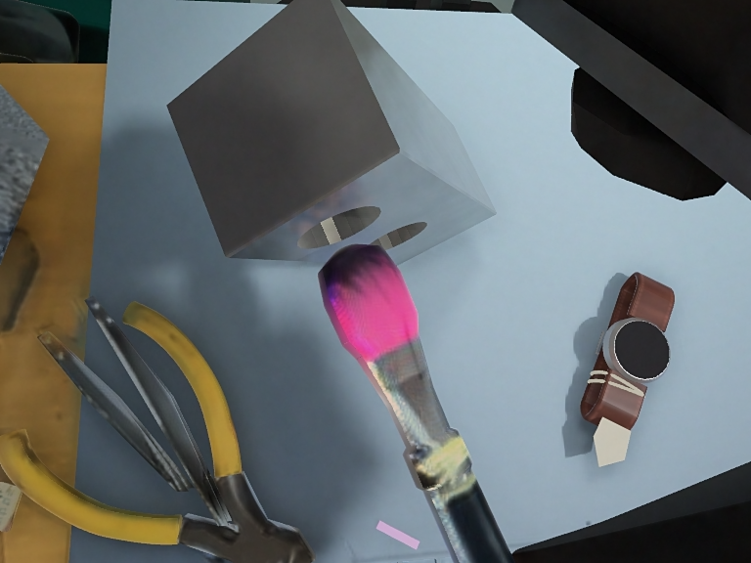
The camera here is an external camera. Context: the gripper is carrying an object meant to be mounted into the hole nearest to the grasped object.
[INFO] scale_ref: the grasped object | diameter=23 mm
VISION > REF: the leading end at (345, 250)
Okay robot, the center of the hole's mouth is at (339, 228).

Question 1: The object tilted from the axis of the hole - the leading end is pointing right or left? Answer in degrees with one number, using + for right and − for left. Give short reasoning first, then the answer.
Leading end at (345, 250)
50 mm back along its center line: (420, 419)
If it were straight, that would be at (418, 419)
The difference has a component of 1.9 px right
At about 3.81 px/mm, that's 1.9 / 3.81 = 0.5 mm
Its back end leans asin(0.5 / 50) = 1° that way, so its leading end points left
So: -1
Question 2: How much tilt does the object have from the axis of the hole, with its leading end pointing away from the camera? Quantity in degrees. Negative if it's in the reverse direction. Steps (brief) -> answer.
If it were straight, the object would be seen about 76° from end-on
It's seen about 74° from end-on
Its back end leans 76 - 74 = 2° closer to the camera, so its leading end points farther from the camera
So: 2
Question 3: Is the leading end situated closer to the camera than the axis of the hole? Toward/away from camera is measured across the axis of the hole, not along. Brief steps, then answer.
Leading end at (345, 250), hole at (339, 228)
Gap along the axis ≈ 4.4 mm
Pushed straight in, it lands at (339, 236)
Its miss has a component of 7.1 px farther from the camera
Scale that way ≈ 1.0 px/mm
Offset = 7.1 / 1.0 = 7.1 mm
So: No
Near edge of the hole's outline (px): (334, 215)
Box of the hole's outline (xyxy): [297, 206, 381, 248]
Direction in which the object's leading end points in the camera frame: [-0.40, -0.89, 0.20]
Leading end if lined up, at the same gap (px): (346, 243)
